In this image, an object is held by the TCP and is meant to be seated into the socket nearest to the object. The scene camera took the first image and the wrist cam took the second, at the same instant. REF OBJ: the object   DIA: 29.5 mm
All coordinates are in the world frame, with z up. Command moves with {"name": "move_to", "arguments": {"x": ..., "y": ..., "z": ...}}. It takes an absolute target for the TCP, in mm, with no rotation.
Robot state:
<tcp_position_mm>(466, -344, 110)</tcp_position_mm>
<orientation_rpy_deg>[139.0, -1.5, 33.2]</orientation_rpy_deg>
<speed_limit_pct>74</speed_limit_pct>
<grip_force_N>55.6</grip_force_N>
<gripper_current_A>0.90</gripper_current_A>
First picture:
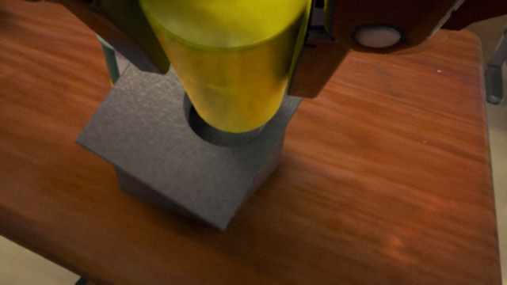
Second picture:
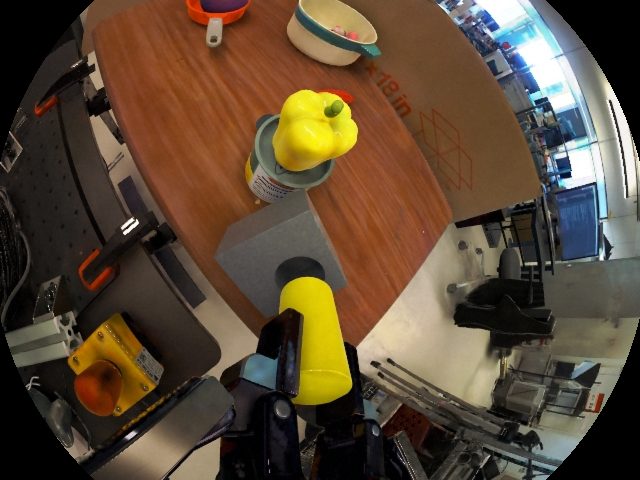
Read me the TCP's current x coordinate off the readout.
466 mm

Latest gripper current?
0.90 A

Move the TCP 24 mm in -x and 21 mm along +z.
{"name": "move_to", "arguments": {"x": 442, "y": -344, "z": 131}}
